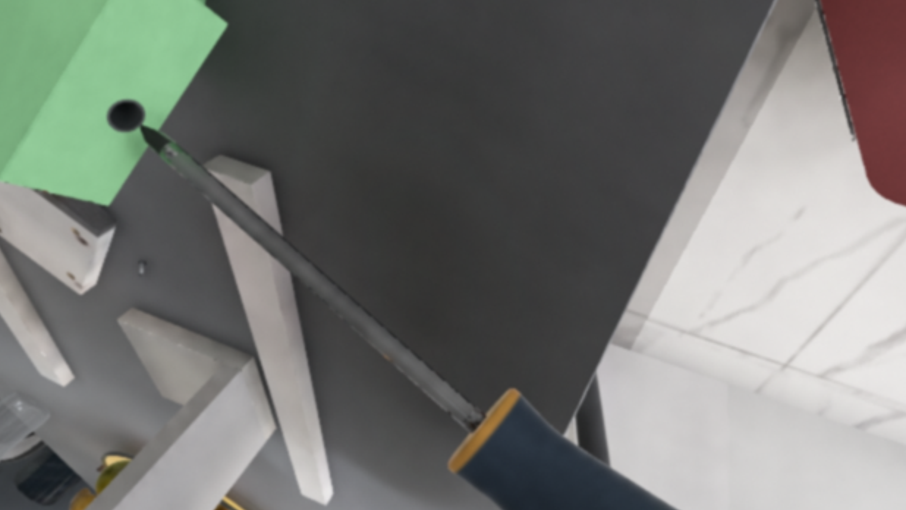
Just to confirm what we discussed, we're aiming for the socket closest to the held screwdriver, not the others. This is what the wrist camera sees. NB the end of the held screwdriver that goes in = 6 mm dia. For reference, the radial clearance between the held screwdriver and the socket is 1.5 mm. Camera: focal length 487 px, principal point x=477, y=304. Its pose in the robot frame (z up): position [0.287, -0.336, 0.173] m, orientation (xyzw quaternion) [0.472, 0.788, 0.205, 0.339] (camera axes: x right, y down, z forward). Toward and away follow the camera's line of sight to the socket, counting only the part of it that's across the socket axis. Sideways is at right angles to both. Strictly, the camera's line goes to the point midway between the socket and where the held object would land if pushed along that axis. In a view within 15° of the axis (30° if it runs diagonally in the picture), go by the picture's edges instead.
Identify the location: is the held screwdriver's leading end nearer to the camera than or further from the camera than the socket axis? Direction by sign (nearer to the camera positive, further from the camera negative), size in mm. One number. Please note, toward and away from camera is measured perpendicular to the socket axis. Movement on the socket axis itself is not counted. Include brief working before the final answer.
Leading end at x=142, y=126, socket at x=126, y=116
Gap along the axis ≈ 6.3 mm
Pushed straight in, it lands at x=128, y=114
Its miss has a component of 0.2 px further from the camera
Scale that way ≈ 3.24 px/mm
Offset = 0.2 / 3.24 = 0.1 mm
Answer: -0.1
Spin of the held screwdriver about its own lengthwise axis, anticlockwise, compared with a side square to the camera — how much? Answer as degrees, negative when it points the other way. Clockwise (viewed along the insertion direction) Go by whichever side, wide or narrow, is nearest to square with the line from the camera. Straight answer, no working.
18
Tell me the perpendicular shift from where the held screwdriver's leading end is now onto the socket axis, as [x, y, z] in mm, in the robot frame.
[0.4, -0.2, 0.7]
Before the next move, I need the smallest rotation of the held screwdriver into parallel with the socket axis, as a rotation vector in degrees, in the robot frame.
[3, -1, 3]
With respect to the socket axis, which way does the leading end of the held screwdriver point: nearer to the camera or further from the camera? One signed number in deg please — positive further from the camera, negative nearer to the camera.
-4
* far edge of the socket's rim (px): x=137, y=125
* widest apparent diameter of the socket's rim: 33 px
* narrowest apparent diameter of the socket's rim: 28 px
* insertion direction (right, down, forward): [-0.75, -0.63, 0.19]
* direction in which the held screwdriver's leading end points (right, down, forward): [-0.76, -0.64, 0.11]
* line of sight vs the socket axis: 41°
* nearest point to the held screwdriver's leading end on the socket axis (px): x=139, y=128
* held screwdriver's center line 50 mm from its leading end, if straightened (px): x=256, y=229
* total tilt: 4°
